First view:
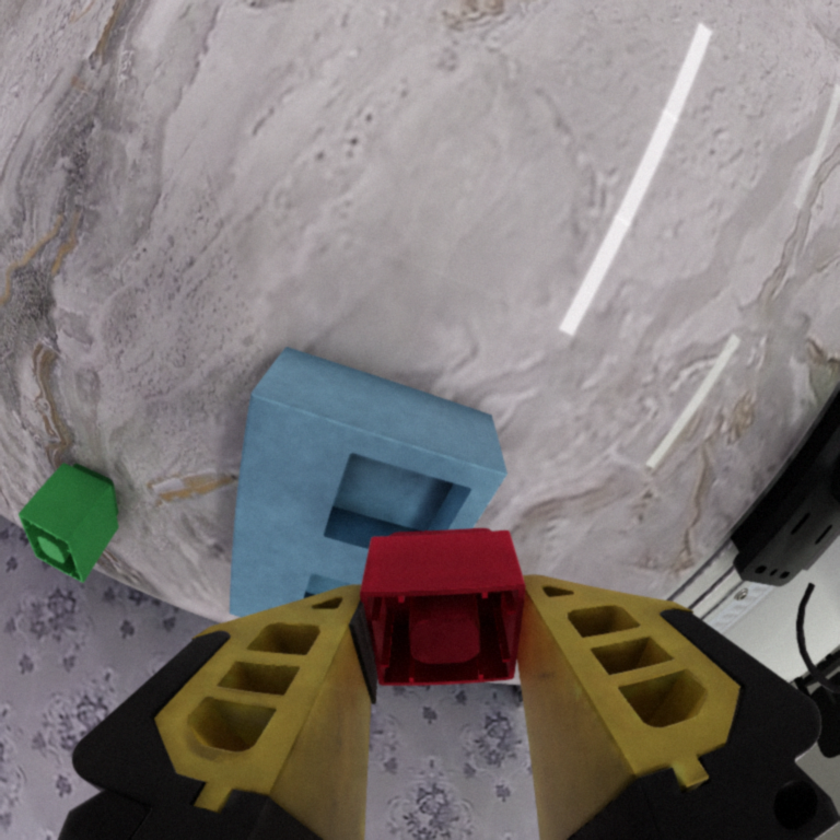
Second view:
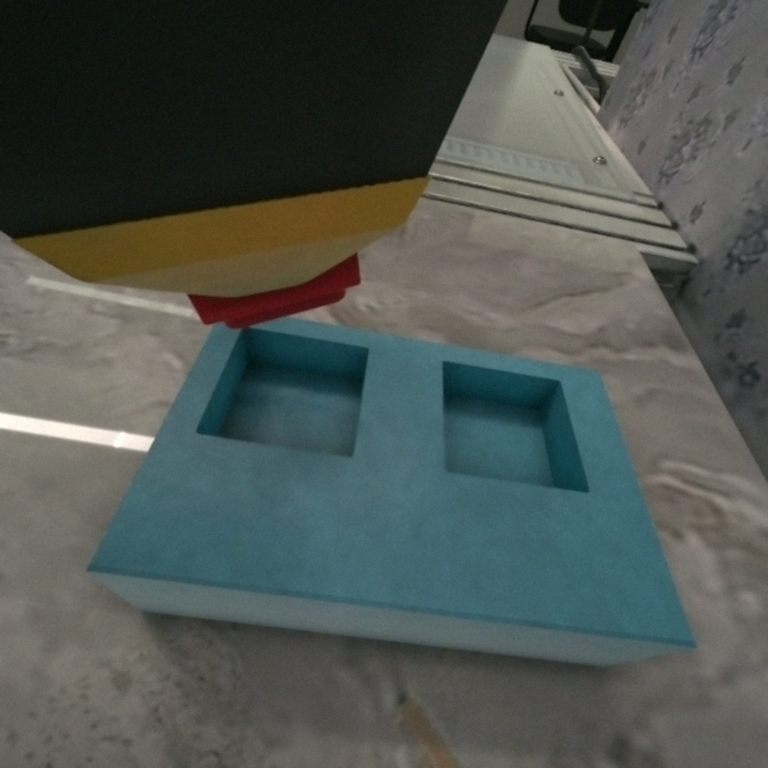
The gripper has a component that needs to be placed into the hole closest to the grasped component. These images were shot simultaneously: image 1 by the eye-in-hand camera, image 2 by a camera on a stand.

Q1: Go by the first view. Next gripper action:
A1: Tilt the component's back end 12.2° away from the camera, pivoting on its leading end. Turn it 24.2° clockwise, as seen from its back end. Move the component 13.8 mm left and 1.4 mm away from the camera. Then slide it straight in.
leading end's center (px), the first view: (442, 571)
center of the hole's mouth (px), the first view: (392, 514)
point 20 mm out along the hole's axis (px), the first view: (388, 567)
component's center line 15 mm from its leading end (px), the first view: (443, 612)
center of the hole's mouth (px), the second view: (292, 385)
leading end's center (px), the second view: (277, 278)
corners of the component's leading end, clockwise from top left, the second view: (213, 258), (320, 232), (350, 300), (226, 334)
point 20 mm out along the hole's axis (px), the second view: (291, 326)
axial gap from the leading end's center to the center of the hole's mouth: 22.3 mm
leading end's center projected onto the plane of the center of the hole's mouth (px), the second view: (281, 346)
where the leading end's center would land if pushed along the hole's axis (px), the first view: (439, 512)
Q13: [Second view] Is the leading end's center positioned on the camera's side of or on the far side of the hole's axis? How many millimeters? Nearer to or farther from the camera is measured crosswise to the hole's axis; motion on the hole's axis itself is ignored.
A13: 13.6 mm to the far side
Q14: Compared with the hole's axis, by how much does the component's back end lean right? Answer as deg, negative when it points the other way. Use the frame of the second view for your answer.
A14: -12.1
